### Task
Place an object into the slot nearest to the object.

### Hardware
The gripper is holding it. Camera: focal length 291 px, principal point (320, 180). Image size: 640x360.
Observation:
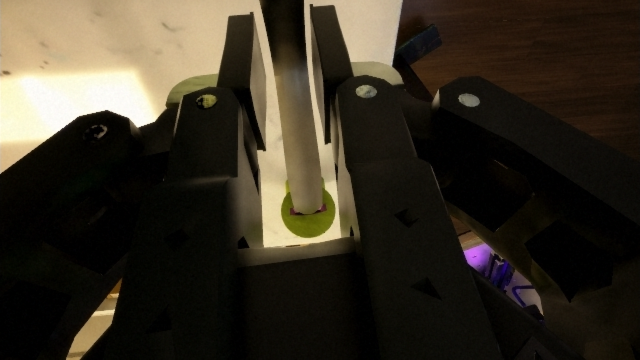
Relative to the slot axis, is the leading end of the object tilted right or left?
Right

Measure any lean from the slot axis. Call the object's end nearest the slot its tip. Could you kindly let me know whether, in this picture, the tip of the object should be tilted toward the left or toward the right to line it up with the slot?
The tip should be tilted toward the left.

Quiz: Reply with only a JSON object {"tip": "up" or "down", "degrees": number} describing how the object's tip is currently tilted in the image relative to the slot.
{"tip": "down", "degrees": 25}

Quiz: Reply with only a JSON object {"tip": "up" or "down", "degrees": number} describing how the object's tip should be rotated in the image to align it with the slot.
{"tip": "up", "degrees": 25}

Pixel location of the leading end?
(308, 212)

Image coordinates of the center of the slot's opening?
(308, 210)

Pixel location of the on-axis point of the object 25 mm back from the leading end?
(305, 188)

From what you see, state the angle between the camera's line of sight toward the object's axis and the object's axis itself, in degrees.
30

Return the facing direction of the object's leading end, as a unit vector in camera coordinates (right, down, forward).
[0.04, 0.60, 0.80]

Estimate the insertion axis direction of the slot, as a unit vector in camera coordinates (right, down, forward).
[-0.04, 0.19, 0.98]

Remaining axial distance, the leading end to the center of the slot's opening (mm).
Hard to tell when looking along the axis: about 0 to 14 mm. A side view would settle it.

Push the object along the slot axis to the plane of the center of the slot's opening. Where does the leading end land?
(308, 213)

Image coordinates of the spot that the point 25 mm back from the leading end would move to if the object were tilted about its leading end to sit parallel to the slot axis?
(309, 208)
